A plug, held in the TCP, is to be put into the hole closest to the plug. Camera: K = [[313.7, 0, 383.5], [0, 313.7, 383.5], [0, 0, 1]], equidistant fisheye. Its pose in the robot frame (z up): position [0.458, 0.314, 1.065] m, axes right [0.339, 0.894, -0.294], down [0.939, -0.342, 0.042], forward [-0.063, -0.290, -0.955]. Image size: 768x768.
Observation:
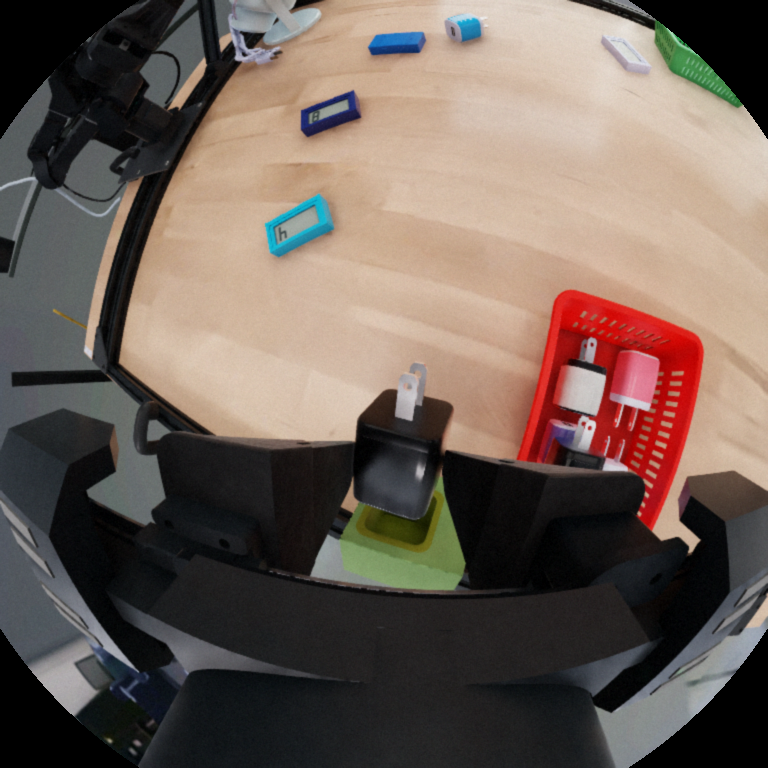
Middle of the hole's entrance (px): (402, 512)
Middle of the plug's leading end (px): (397, 489)
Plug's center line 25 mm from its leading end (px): (404, 442)
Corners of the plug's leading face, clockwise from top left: (379, 460), (438, 477), (420, 524), (351, 501)
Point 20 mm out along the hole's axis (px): (405, 489)
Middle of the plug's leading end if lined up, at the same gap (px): (407, 471)
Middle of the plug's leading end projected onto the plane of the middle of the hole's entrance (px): (393, 529)

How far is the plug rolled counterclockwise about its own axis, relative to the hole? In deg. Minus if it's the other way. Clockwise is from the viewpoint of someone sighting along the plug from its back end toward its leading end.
-1.5

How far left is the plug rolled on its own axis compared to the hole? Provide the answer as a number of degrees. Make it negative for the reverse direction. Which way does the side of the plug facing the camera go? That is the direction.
1.5

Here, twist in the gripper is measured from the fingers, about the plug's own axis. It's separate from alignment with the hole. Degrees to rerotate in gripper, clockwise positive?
-16.4°

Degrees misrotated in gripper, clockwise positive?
+16.4°

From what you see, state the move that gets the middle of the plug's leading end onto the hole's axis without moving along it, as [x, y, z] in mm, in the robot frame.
[-4.1, 3.7, -10.4]

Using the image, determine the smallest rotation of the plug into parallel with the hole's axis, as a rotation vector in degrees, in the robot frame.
[5, 8, -1]

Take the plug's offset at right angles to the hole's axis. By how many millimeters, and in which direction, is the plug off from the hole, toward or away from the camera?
11.3 mm toward the camera

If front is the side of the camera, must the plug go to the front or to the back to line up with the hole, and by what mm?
To the back, 11.3 mm.

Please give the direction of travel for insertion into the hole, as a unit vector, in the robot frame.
[0.74, -0.48, -0.47]

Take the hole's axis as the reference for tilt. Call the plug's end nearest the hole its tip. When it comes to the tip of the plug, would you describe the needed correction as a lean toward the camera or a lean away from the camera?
Away

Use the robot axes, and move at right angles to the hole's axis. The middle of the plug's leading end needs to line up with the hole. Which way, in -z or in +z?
-z

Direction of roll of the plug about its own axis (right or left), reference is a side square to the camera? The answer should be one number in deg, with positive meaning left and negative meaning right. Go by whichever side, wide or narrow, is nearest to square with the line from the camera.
13.0
